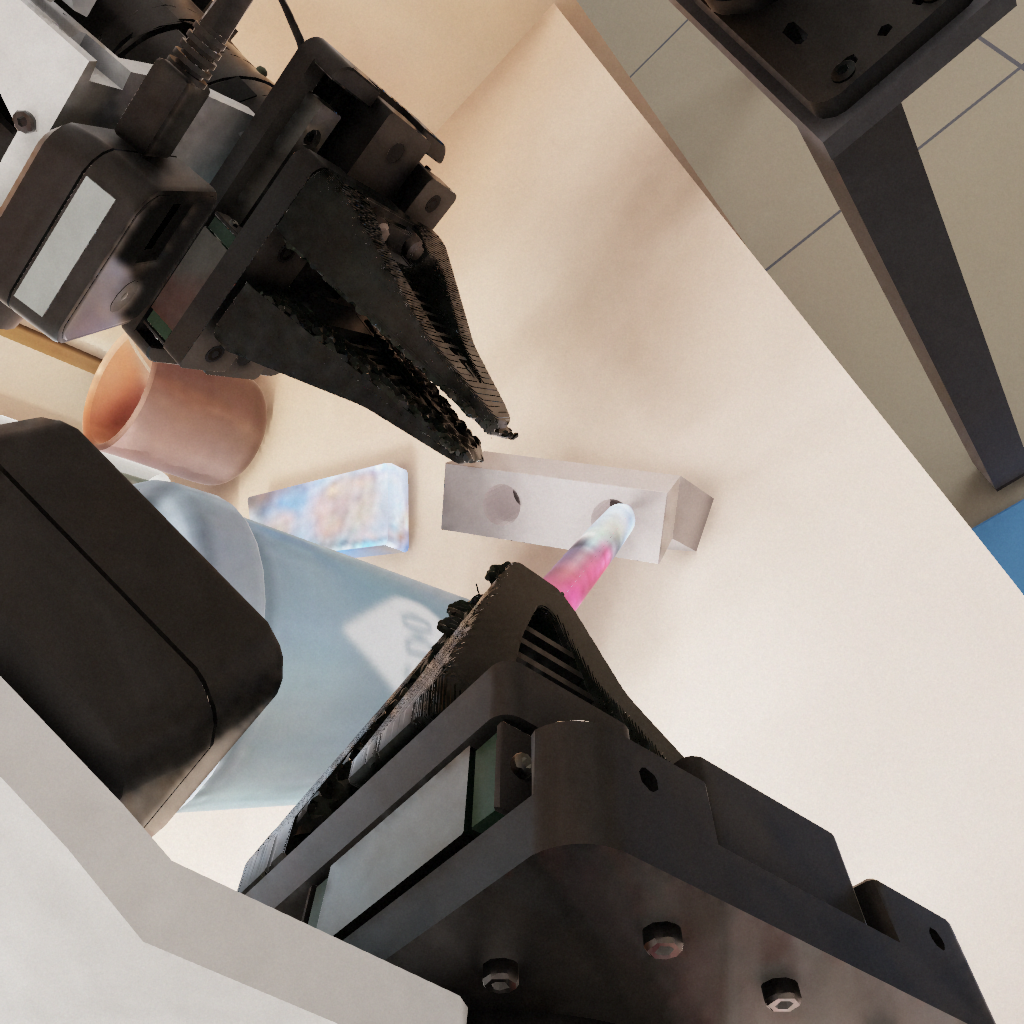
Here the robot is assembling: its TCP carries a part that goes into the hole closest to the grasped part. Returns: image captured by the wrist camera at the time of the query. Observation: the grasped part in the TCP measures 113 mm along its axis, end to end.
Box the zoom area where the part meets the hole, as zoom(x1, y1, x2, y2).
zoom(560, 460, 710, 610)
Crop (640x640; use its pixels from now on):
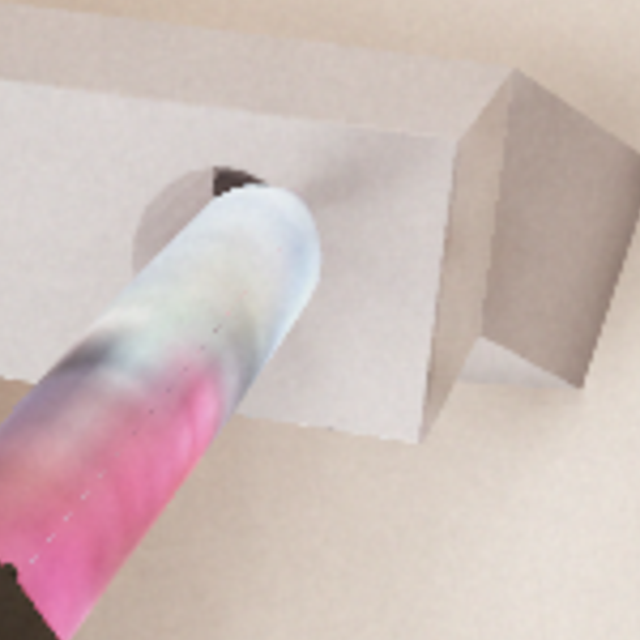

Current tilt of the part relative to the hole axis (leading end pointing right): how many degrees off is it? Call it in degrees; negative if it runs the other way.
+3.5

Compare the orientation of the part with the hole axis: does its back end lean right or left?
left

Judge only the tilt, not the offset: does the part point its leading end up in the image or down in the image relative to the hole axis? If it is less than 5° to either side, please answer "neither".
up

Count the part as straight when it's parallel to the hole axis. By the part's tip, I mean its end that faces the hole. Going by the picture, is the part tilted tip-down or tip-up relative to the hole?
tip-up

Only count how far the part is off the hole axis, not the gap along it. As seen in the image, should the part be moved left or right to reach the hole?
Left

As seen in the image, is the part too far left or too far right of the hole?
Too far right

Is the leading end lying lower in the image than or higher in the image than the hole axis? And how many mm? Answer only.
higher, 4.8 mm

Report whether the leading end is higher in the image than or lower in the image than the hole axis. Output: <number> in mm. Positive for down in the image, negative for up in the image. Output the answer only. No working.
-4.8

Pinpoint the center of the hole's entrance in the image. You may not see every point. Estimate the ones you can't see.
(218, 260)

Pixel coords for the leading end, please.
(288, 215)

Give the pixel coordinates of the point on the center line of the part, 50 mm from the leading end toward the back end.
(117, 425)

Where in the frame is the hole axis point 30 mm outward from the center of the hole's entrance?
(143, 337)

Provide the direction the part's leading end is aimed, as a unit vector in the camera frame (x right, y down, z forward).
[0.36, -0.28, 0.89]

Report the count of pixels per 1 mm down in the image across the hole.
12.1

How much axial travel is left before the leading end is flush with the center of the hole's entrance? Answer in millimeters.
4.0 mm

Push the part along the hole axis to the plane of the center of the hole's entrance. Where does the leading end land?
(296, 206)
